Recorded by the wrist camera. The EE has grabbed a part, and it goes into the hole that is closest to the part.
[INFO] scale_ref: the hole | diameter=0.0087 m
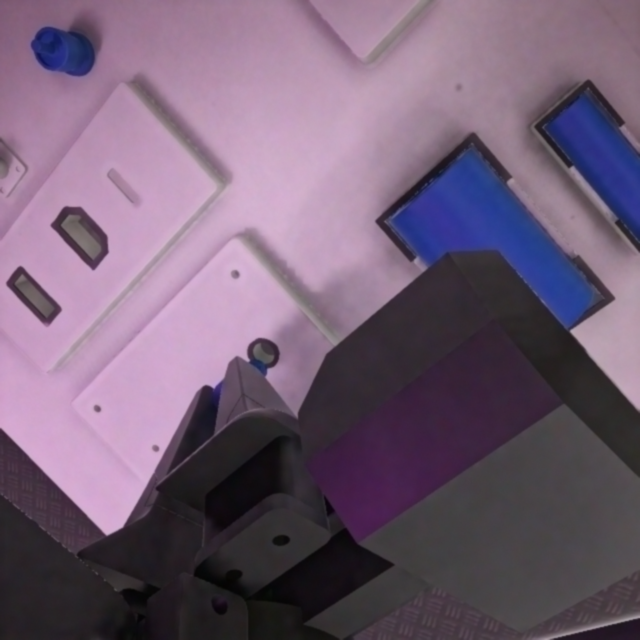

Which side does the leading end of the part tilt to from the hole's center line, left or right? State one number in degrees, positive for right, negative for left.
-1
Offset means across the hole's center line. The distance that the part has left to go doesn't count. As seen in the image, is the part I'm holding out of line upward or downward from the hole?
downward
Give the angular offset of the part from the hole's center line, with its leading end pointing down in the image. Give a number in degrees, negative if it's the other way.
1
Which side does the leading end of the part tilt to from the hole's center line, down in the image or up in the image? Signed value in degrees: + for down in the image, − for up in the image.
1
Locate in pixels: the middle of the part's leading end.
(256, 369)
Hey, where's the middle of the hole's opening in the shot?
(263, 353)
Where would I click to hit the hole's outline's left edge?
(252, 352)
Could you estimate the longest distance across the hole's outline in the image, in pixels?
23
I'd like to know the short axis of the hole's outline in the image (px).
20
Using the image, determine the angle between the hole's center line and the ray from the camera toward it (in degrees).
28
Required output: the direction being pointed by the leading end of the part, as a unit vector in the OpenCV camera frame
[0.21, -0.27, 0.94]
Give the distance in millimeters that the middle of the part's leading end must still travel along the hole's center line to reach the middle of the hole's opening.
8.5 mm
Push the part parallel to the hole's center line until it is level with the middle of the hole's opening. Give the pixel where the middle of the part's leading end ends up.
(264, 360)
